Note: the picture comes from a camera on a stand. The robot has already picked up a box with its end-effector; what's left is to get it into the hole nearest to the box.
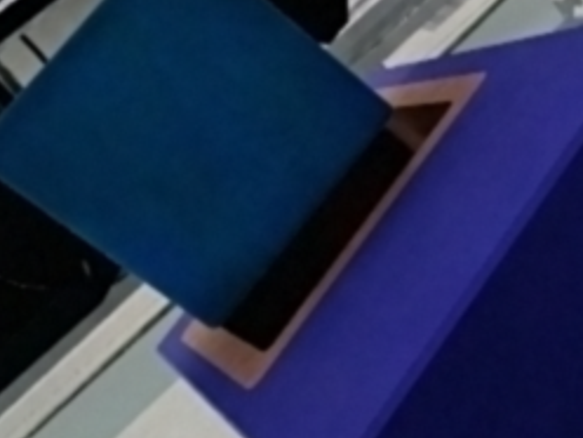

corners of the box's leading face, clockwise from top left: (344, 91), (400, 109), (214, 337), (191, 276)
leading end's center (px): (287, 200)
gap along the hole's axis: 4.8 mm
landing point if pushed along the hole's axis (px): (319, 225)
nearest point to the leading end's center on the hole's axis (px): (289, 191)
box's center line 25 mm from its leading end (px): (107, 59)

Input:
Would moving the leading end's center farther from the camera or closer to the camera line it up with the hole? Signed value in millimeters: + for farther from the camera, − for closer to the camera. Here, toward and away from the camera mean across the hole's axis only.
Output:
+2.0

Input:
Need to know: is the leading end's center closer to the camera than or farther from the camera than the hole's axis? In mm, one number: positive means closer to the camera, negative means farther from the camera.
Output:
+2.0
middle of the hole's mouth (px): (321, 216)
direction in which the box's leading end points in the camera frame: [0.71, 0.62, 0.34]

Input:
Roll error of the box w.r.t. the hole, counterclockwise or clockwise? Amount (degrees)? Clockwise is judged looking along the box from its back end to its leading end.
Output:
clockwise, 8°

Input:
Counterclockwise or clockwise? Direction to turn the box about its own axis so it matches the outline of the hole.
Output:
counterclockwise
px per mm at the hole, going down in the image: 8.6

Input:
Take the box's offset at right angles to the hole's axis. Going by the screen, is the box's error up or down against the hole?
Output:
The error is down on the screen.

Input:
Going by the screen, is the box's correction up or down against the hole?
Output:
The correction is up on the screen.
